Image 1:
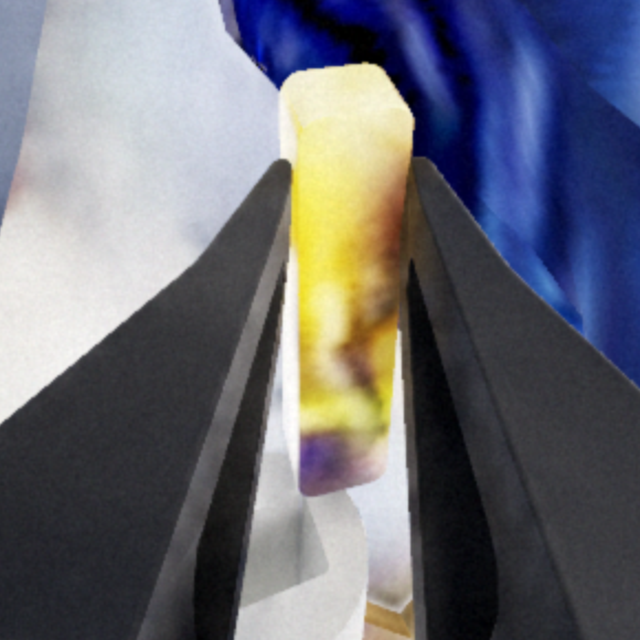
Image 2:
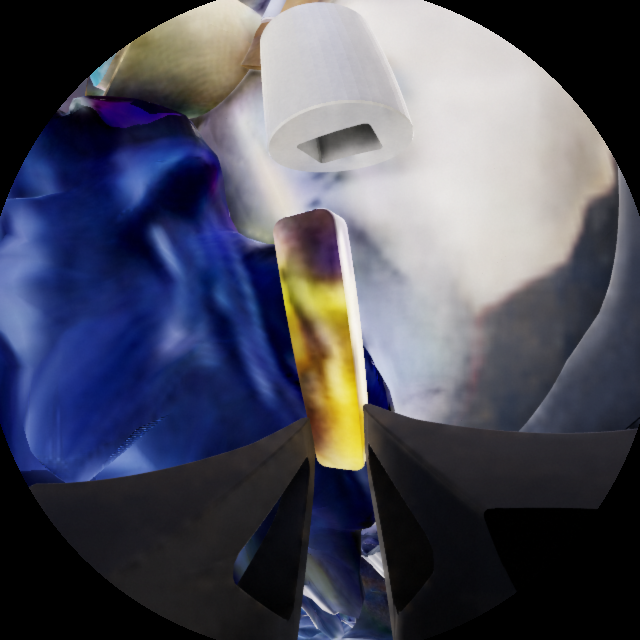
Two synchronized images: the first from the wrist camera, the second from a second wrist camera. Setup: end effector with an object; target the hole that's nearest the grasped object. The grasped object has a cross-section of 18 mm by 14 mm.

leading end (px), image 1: [333, 457]
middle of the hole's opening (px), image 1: [270, 547]
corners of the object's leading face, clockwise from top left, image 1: [286, 433], [362, 416], [384, 482], [302, 503]
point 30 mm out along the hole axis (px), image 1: [271, 445]
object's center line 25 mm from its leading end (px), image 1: [336, 368]
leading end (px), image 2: [309, 216]
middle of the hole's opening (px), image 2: [341, 145]
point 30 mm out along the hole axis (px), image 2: [358, 250]
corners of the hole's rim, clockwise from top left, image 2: [294, 146], [368, 122], [383, 148], [321, 164]
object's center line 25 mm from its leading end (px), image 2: [322, 301]
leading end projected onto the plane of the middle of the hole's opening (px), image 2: [301, 161]
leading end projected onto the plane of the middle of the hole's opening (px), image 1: [330, 516]
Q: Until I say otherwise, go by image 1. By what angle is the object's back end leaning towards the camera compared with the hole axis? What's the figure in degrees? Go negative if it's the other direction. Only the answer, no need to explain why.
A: +1.2
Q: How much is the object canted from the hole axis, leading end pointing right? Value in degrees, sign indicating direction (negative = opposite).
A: +1.2
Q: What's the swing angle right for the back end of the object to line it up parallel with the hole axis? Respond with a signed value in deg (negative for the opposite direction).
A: +1.2
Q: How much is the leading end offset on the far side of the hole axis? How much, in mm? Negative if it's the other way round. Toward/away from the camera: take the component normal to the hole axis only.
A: +6
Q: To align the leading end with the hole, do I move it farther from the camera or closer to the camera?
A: closer
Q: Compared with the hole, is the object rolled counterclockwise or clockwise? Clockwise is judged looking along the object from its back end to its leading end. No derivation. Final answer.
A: clockwise
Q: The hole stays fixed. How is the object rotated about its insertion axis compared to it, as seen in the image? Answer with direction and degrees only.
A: clockwise 6.9 degrees
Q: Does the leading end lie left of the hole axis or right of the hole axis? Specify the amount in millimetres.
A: 12 mm right
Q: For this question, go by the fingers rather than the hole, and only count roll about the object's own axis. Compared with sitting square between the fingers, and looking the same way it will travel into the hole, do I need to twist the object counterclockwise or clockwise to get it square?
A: clockwise
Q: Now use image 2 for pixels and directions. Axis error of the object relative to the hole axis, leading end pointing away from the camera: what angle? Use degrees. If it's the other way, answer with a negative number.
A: +1.2
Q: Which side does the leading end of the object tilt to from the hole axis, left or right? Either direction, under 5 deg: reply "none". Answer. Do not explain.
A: none
